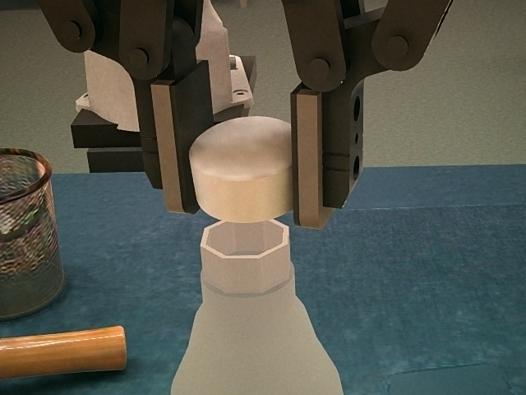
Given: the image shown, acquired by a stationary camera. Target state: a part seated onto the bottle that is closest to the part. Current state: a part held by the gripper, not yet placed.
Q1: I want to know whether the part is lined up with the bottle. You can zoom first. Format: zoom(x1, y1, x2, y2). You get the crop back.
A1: zoom(170, 130, 370, 330)
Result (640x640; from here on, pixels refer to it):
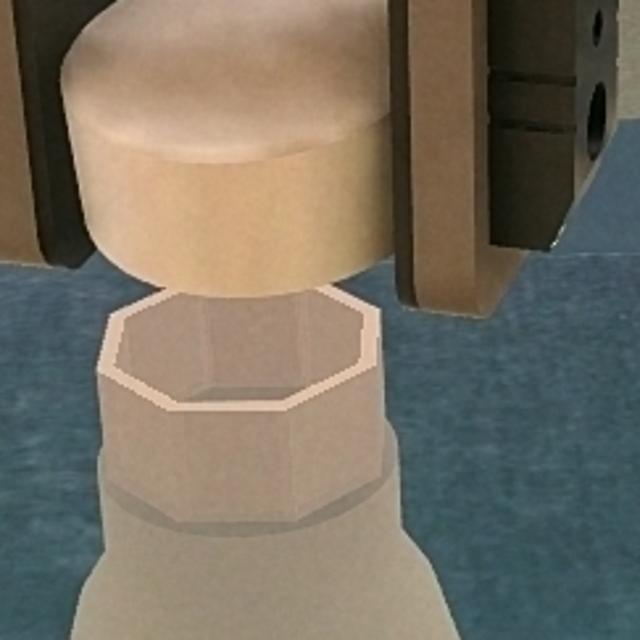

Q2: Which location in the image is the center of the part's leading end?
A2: (264, 186)

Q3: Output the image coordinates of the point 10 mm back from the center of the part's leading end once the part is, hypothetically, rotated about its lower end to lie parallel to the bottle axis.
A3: (256, 77)

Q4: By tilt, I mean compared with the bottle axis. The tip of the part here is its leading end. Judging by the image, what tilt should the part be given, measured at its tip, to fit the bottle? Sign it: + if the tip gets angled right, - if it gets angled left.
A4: -3°

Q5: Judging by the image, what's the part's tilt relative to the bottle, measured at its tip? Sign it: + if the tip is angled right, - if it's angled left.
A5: 3°

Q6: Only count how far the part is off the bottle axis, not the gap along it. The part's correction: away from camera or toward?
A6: Toward the camera.

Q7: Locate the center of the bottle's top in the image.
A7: (240, 339)

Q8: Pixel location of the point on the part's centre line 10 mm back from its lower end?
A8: (250, 87)

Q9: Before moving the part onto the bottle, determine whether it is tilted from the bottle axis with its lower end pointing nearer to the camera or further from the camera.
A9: Further

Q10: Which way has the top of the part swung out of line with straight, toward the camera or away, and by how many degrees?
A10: Toward the camera, 8°

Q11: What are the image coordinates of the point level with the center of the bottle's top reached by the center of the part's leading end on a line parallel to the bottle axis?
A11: (273, 318)

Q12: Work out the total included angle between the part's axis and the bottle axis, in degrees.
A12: 9°
